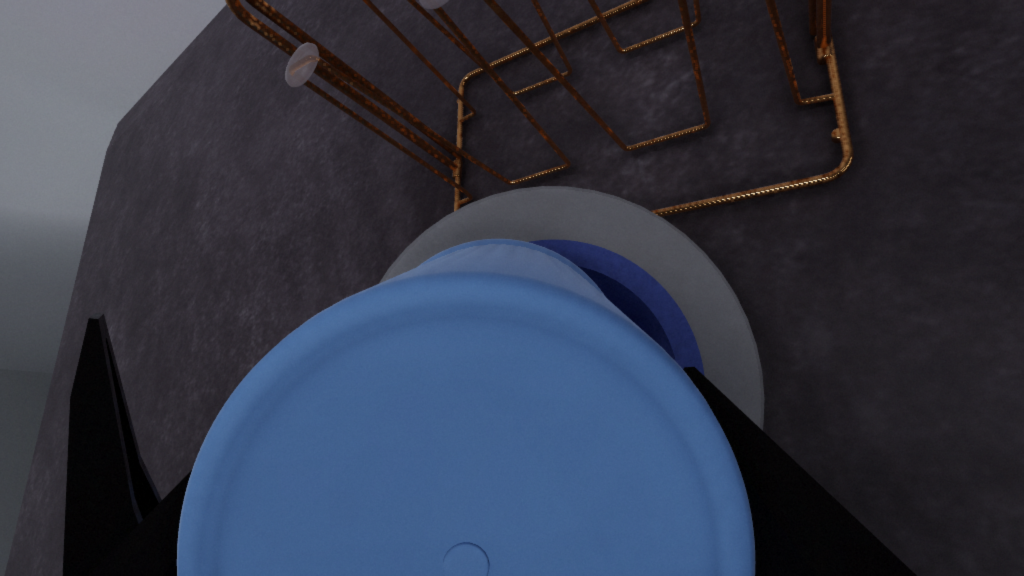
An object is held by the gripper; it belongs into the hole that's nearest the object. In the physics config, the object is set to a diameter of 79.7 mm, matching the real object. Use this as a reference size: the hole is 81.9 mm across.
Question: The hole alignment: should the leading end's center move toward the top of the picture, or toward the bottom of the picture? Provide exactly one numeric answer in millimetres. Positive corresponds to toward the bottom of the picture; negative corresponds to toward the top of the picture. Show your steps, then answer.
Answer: Leading end at (498, 366), hole at (557, 383)
Gap along the axis ≈ 9.8 mm
Pushed straight in, it lands at (498, 366)
Its miss has a component of 17.4 px toward the top of the picture
Scale that way ≈ 3.05 px/mm
Offset = 17.4 / 3.05 = 5.7 mm
=> 5.7
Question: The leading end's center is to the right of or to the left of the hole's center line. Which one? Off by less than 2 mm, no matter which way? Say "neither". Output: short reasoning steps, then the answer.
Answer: Leading end at (498, 366), hole at (557, 383)
Gap along the axis ≈ 9.8 mm
Pushed straight in, it lands at (498, 366)
Its miss has a component of 58.9 px to the left
Scale that way ≈ 2.99 px/mm
Offset = 58.9 / 2.99 = 19.7 mm
=> left
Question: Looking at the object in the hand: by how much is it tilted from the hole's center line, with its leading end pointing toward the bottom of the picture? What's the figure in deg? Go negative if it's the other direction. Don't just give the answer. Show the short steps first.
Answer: Leading end at (498, 366)
50 mm back along its center line: (491, 409)
If it were straight, that would be at (495, 364)
The difference has a component of 44.9 px toward the bottom of the picture
At about 4.91 px/mm, that's 44.9 / 4.91 = 9.1 mm
Its rear end leans asin(9.1 / 50) = 10° that way, so its leading end points toward the top of the picture
=> -10
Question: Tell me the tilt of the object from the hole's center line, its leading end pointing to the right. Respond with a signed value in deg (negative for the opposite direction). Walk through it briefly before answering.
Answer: Leading end at (498, 366)
50 mm back along its center line: (491, 409)
If it were straight, that would be at (495, 364)
The difference has a component of 4.5 px to the left
At about 4.81 px/mm, that's 4.5 / 4.81 = 0.9 mm
Its rear end leans asin(0.9 / 50) = 1° that way, so its leading end points to the right
=> 1
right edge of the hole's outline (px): (679, 383)
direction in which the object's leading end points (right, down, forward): [0.00, -0.01, 1.00]
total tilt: 11 deg
